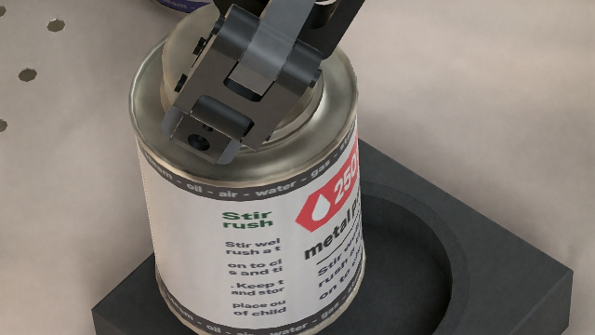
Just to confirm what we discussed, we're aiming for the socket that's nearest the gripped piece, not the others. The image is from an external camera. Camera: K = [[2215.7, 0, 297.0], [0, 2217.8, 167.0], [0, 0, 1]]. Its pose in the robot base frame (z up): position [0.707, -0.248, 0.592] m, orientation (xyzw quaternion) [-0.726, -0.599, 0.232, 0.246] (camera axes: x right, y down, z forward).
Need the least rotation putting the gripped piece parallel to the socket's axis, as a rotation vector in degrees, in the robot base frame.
[0, 0, 0]
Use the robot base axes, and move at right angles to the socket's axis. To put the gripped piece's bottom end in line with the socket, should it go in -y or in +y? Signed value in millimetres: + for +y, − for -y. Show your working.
Move right ≈ 24.2 mm, along [0.12, 0.99, 0.00]
Move away from the camera ≈ -1.2 mm, along [-0.99, 0.12, 0.00]
y: 24.2 × 0.99 + -1.2 × 0.12 = 23.8 mm
Answer: 23.8
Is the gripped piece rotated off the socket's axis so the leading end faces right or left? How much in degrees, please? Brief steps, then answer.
Leading end at (260, 262)
50 mm back along its center line: (249, 159)
If it were straight, that would be at (251, 160)
The difference has a component of 1.3 px left
At about 3.39 px/mm, that's 1.3 / 3.39 = 0.4 mm
Its tail end leans asin(0.4 / 50) = 0° that way
Answer: 0°
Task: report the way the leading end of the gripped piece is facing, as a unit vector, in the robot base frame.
[0.00, 0.01, -1.00]
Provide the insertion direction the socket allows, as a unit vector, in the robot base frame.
[0.00, 0.00, -1.00]
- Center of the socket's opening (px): (338, 280)
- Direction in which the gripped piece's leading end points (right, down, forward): [0.05, 0.64, 0.77]
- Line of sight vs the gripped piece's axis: 37°
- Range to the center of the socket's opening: 70.1 cm
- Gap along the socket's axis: 10.9 mm
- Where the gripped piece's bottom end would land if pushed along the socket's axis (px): (262, 282)
